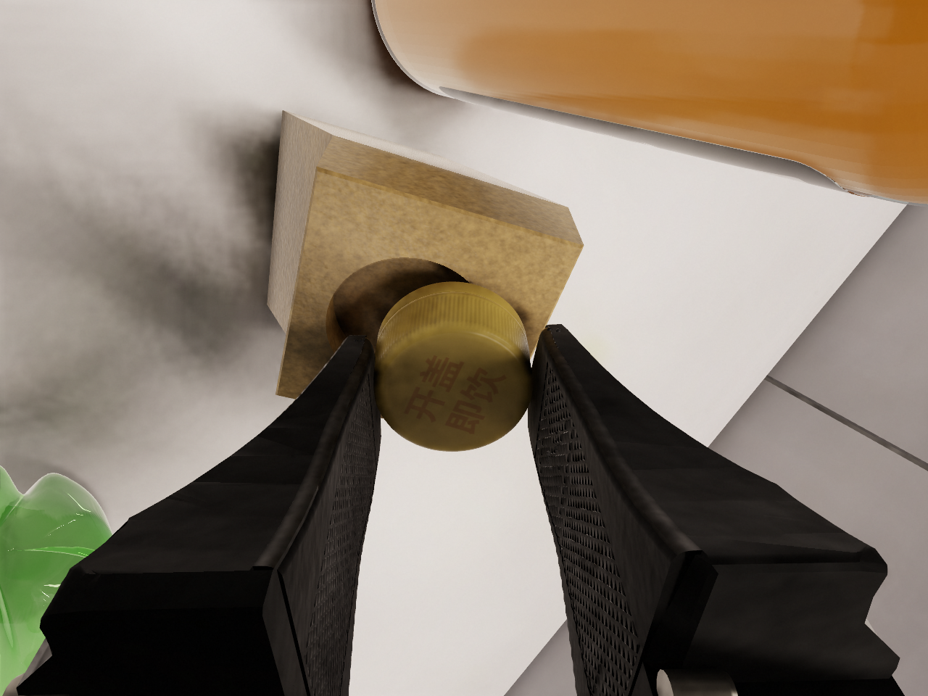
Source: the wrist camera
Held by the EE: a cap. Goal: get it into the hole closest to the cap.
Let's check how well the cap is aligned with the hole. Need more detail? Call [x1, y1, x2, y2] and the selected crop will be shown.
[280, 140, 700, 560]
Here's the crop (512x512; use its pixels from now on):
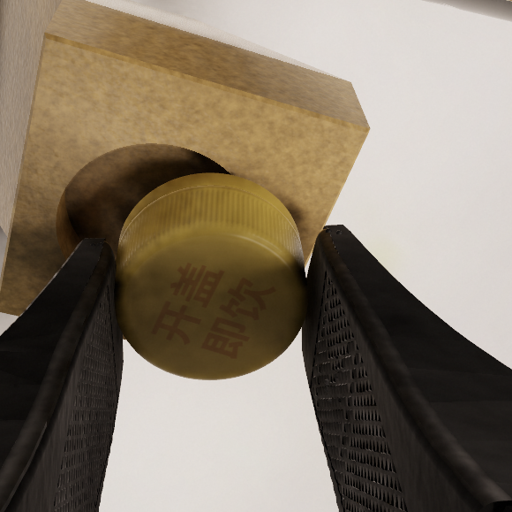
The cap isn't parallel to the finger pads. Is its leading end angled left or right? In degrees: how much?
0 degrees
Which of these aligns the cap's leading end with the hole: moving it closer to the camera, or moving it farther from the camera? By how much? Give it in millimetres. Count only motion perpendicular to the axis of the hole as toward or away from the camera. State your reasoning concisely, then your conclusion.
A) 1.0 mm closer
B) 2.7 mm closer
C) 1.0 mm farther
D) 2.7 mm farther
Leading end at [209, 253], hole at [156, 233]
Gap along the axis ≈ 3.8 mm
Pushed straight in, it lands at [209, 240]
Its miss has a component of 4.7 px farther from the camera
Scale that way ≈ 4.73 px/mm
Offset = 4.7 / 4.73 = 1.0 mm
Answer: A
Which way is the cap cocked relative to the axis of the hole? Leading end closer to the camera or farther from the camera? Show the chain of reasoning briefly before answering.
If it were straight, the cap would be seen about 35° from end-on
It's seen about 33° from end-on
Its rear end leans 35 - 33 = 2° closer to the camera, so its leading end points farther from the camera
Answer: Farther
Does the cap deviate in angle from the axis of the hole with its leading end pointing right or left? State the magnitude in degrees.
1 degree left
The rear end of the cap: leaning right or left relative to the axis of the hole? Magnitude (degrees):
1 degree right
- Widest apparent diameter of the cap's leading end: 181 px
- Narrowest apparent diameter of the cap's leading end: 152 px
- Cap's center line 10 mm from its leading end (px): [210, 287]
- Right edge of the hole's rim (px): [255, 238]
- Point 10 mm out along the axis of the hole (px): [152, 267]
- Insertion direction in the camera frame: [-0.02, -0.58, 0.82]
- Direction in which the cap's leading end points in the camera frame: [-0.03, -0.55, 0.84]
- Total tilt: 2 degrees
